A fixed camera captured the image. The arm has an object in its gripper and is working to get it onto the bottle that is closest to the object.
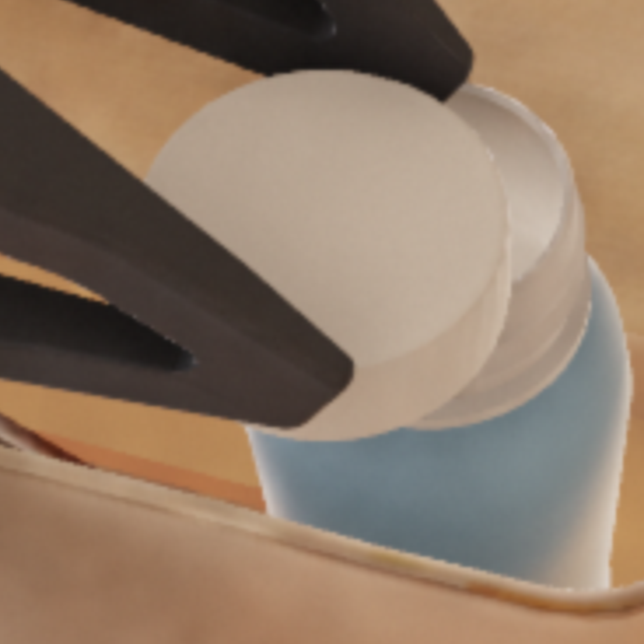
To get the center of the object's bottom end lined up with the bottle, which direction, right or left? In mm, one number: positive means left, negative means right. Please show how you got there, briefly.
Lower end at [328, 286], bottle at [425, 192]
Gap along the axis ≈ 1.0 mm
Pushed straight on, it lands at [328, 291]
Its miss has a component of 104.1 px left
Scale that way ≈ 8.8 px/mm
Offset = 104.1 / 8.8 = 11.8 mm
So: -11.8
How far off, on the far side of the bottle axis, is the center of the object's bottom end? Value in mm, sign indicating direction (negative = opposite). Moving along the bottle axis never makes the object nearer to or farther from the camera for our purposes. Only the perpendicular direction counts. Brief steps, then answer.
Lower end at [328, 286], bottle at [425, 192]
Gap along the axis ≈ 1.0 mm
Pushed straight on, it lands at [328, 291]
Its miss has a component of 91.8 px toward the camera
Scale that way ≈ 7.13 px/mm
Offset = 91.8 / 7.13 = 12.9 mm
So: -12.9
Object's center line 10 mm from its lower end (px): [324, 235]
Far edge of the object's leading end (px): [317, 140]
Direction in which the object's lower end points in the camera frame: [-0.02, 0.50, 0.87]
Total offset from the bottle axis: 17.5 mm
